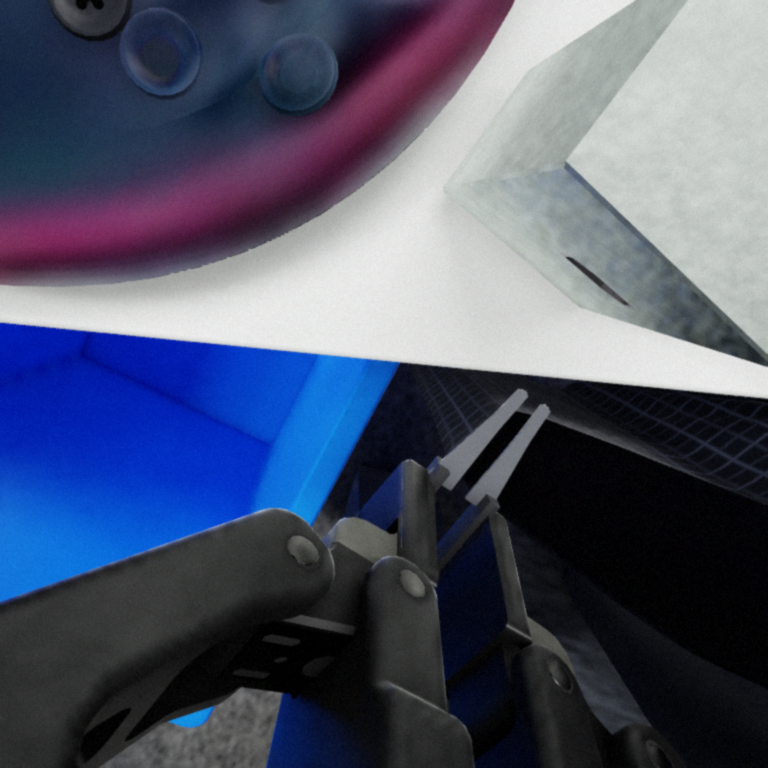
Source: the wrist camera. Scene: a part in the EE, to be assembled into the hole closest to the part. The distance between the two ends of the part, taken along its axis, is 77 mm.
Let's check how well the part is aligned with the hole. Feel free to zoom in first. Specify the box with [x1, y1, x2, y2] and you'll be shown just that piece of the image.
[360, 160, 730, 530]
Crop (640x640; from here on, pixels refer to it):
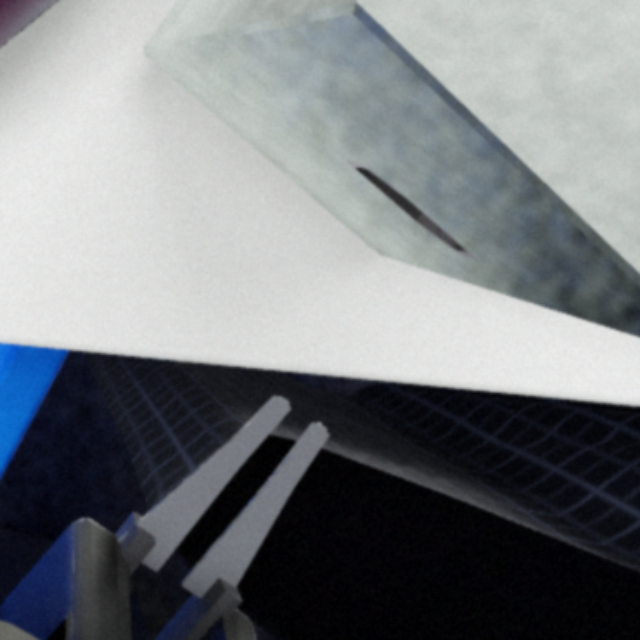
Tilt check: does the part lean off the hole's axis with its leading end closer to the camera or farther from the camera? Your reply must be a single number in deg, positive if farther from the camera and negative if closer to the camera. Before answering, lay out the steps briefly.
If it were straight, the part would be seen about 90° from end-on
It's seen about 94° from end-on
Its rear end leans 94 - 90 = 4° farther from the camera, so its leading end points closer to the camera
Answer: -4
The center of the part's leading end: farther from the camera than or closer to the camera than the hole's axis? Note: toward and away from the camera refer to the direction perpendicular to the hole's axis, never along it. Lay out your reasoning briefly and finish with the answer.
Leading end at (304, 412), hole at (411, 210)
Gap along the axis ≈ 27.8 mm
Pushed straight in, it lands at (451, 231)
Its miss has a component of 5.1 px closer to the camera
Scale that way ≈ 1.94 px/mm
Offset = 5.1 / 1.94 = 2.6 mm
Answer: Closer
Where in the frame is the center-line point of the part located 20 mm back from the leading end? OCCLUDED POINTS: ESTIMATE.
(205, 532)
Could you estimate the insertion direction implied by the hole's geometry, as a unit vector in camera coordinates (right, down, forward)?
[0.60, -0.79, -0.15]
